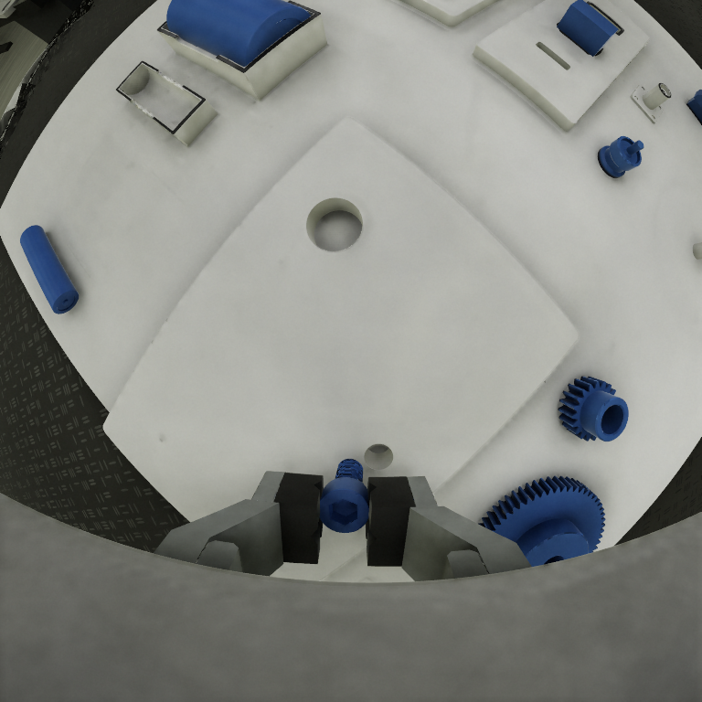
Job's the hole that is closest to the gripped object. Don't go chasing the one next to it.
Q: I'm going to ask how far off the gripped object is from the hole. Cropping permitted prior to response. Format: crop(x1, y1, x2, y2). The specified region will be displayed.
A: crop(290, 410, 420, 540)
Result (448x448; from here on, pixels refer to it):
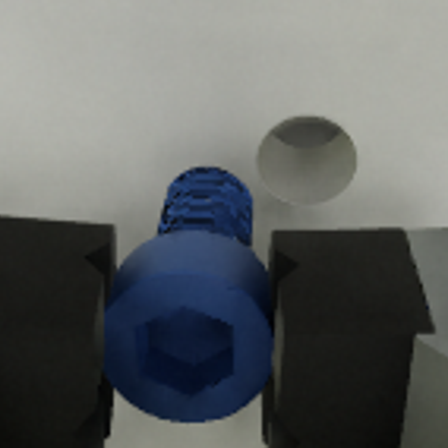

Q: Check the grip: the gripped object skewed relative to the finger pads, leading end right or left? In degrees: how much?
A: right, 3°

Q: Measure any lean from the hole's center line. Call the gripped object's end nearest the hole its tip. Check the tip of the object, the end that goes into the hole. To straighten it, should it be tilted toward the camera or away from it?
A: Toward the camera

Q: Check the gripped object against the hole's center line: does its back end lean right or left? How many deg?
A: 0°

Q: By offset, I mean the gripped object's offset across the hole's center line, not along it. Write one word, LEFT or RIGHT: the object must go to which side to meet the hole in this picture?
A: RIGHT

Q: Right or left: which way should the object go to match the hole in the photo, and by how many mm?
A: Right, 8.6 mm

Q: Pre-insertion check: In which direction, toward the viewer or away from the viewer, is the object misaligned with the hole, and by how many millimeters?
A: Away from the viewer, 4.4 mm

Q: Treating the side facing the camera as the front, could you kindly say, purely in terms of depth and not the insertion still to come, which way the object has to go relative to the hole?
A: Toward the front

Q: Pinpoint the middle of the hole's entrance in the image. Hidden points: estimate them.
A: [307, 162]

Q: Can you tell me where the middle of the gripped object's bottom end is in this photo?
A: [209, 205]

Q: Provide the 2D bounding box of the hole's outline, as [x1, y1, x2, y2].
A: [257, 117, 356, 205]

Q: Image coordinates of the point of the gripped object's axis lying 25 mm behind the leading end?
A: [189, 331]

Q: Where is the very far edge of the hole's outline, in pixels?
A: [302, 205]

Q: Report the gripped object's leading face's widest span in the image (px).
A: 89 px

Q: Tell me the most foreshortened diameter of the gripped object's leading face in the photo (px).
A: 80 px

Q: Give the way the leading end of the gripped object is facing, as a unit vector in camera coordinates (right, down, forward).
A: [0.06, -0.04, 1.00]

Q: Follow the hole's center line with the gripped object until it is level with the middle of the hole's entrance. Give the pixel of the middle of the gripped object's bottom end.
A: [210, 198]

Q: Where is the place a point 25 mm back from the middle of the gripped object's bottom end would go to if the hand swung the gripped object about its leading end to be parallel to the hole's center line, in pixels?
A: [184, 352]
